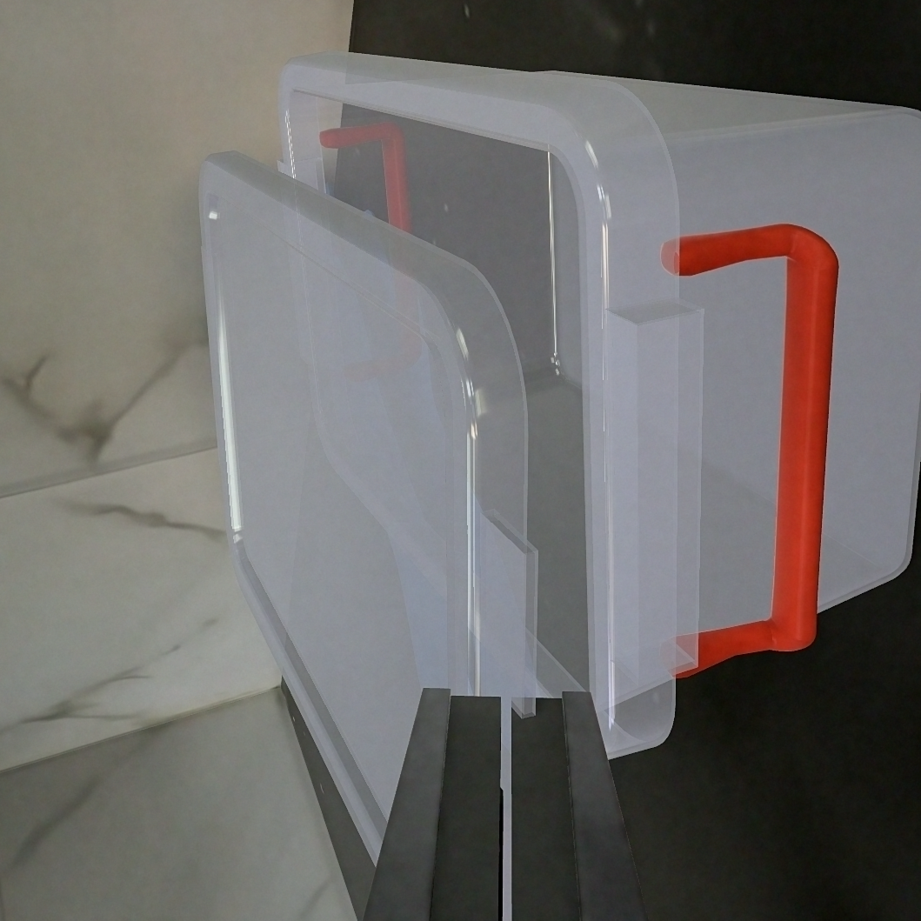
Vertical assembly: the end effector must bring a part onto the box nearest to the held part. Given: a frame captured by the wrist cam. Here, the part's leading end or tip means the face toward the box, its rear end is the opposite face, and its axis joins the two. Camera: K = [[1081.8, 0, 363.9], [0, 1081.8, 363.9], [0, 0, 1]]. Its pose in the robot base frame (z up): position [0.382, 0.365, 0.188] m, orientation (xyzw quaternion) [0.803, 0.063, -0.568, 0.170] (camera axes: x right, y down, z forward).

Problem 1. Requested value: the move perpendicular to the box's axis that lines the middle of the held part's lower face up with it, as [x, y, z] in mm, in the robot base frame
[-21.3, 23.3, 0.0]

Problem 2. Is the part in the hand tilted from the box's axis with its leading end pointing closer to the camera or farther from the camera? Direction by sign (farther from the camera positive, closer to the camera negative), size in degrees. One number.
0.6

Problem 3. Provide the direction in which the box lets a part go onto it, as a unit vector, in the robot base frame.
[0.00, 0.00, -1.00]

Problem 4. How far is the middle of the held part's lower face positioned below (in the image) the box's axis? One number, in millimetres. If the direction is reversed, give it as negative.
29.9

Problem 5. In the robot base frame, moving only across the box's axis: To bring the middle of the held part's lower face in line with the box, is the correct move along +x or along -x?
-x

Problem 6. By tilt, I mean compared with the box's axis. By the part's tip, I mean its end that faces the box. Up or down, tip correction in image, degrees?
Up 3.7°

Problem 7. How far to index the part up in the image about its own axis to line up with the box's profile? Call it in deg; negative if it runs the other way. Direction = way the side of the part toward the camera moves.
-0.7

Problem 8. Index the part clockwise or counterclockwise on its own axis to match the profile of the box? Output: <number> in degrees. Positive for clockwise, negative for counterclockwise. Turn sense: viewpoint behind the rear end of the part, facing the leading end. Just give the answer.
0.7

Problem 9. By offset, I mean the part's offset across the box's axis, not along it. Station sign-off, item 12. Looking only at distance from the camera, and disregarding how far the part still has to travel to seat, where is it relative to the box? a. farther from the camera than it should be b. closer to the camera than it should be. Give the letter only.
b
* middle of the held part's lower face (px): (332, 485)
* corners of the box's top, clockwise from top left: (262, 55), (634, 110), (638, 833), (309, 443)
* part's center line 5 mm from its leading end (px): (312, 488)
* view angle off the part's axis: 74.9°
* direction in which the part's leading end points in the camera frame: [0.94, -0.14, 0.30]
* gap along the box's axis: 29.7 mm
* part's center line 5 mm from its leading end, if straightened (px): (312, 489)
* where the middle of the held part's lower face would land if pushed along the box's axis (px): (443, 457)
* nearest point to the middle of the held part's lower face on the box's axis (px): (295, 369)
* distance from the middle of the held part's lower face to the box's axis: 31.6 mm
